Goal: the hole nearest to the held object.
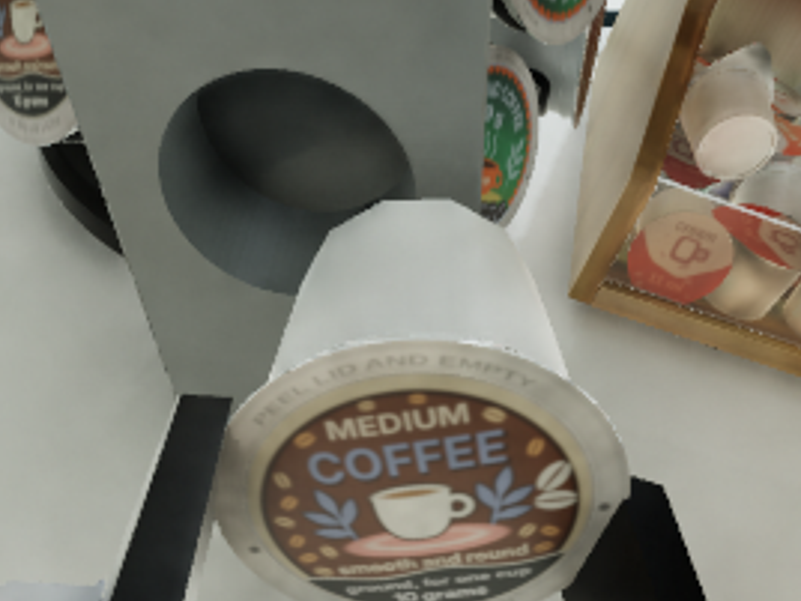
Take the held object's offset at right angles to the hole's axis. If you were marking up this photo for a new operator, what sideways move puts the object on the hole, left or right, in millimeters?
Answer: Left, 24.2 mm
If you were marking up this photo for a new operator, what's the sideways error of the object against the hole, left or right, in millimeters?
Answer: Right, 24.2 mm
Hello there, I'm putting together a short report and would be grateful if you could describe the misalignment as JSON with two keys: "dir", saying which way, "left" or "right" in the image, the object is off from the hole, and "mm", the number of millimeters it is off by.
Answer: {"dir": "right", "mm": 24.2}
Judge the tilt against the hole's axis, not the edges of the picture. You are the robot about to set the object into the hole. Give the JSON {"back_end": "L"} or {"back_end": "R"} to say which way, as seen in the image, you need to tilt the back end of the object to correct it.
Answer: {"back_end": "L"}
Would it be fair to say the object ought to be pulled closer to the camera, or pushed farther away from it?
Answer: pulled
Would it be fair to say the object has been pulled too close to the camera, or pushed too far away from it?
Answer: pushed
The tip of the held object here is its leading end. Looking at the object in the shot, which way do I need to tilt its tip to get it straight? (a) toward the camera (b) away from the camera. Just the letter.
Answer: a
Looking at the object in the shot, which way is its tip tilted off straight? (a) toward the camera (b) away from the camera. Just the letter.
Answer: b
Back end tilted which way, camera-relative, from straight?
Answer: Toward the camera.
